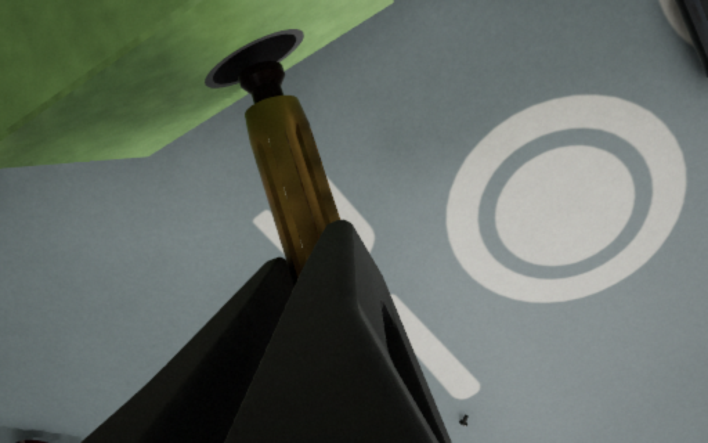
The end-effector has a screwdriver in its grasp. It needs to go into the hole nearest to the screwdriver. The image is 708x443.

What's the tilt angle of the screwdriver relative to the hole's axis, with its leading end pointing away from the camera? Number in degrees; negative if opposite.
10
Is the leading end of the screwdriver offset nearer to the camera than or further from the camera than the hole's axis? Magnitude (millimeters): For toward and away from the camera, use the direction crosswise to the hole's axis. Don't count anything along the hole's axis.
0 mm
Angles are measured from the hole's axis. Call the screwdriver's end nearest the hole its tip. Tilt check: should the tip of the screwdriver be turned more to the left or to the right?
left
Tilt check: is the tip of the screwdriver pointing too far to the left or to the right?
right
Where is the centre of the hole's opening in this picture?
[255, 59]
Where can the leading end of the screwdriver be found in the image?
[260, 71]
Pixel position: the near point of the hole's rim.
[248, 46]
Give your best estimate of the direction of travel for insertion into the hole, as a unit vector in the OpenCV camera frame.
[-0.47, -0.88, -0.03]
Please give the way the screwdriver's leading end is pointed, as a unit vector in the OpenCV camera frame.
[-0.31, -0.94, 0.15]
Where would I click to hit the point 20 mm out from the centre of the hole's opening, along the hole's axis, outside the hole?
[310, 162]
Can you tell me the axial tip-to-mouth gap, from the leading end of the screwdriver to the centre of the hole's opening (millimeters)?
2 mm
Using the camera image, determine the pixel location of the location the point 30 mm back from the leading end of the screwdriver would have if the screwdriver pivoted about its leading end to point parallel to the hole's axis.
[342, 224]
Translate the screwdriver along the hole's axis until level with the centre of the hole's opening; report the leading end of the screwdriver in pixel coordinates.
[254, 60]
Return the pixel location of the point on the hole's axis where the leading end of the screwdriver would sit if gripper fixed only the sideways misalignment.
[261, 71]
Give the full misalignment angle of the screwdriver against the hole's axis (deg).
14°
